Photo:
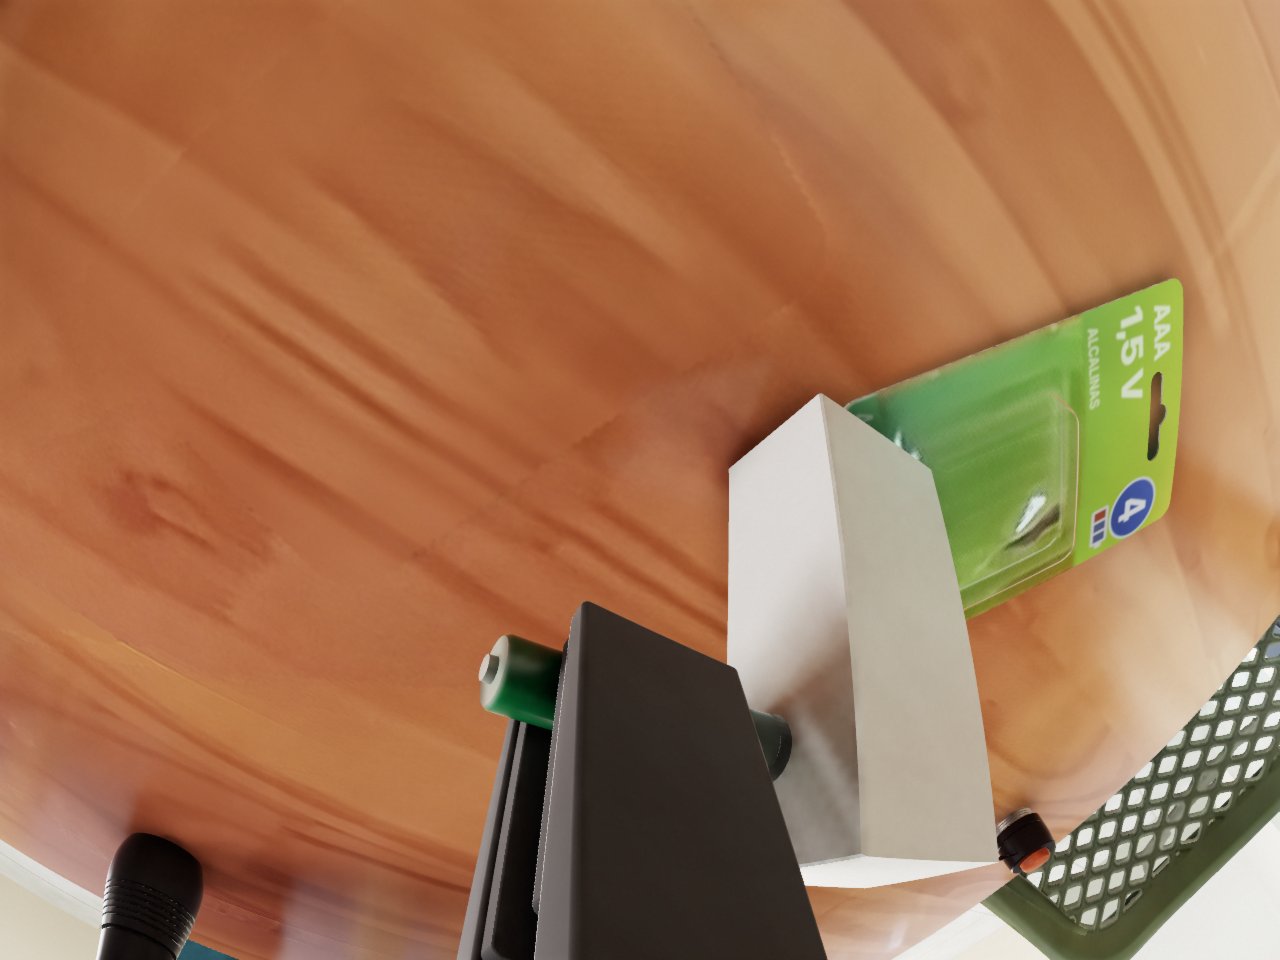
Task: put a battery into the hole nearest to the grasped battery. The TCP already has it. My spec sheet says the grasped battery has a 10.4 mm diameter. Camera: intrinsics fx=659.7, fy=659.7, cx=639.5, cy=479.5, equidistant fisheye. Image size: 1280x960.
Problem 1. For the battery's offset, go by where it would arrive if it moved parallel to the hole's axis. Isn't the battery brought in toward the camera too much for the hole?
No
